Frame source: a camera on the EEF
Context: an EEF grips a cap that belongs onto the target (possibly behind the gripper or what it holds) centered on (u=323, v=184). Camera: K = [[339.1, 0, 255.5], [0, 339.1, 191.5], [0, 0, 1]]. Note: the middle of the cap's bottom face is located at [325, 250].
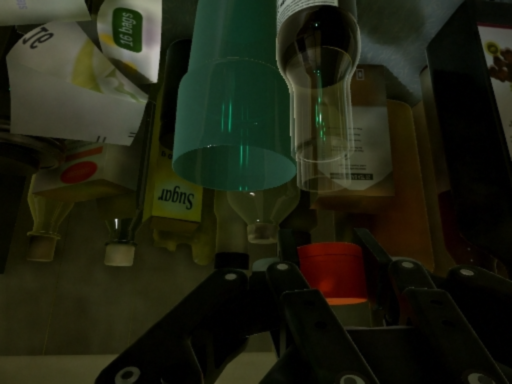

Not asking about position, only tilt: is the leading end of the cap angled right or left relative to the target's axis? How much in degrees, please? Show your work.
Leading end at [325, 250]
20 mm back along its center line: [330, 296]
If it were straight, that would be at [327, 296]
The difference has a component of 2.2 px right
At about 2.32 px/mm, that's 2.2 / 2.32 = 0.9 mm
Its tail end leans asin(0.9 / 20) = 3° that way, so its leading end points left
So: left, 3 deg
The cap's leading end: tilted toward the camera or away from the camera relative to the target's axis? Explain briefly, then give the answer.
If it were straight, the cap would be seen about 82° from end-on
It's seen about 77° from end-on
Its tail end leans 82 - 77 = 5° toward the camera, so its leading end points away from the camera
So: away
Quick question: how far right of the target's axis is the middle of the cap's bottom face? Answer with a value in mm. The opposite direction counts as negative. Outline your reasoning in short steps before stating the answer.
Leading end at [325, 250], target at [323, 184]
Gap along the axis ≈ 32.7 mm
Pushed straight on, it lands at [322, 183]
Its miss has a component of 0.9 px left
Scale that way ≈ 2.08 px/mm
Offset = 0.9 / 2.08 = 0.4 mm
So: -0.4
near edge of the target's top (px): [323, 174]
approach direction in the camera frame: [0.02, -0.95, 0.31]
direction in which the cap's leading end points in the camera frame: [-0.01, -0.92, 0.40]
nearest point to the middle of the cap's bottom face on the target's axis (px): [326, 251]
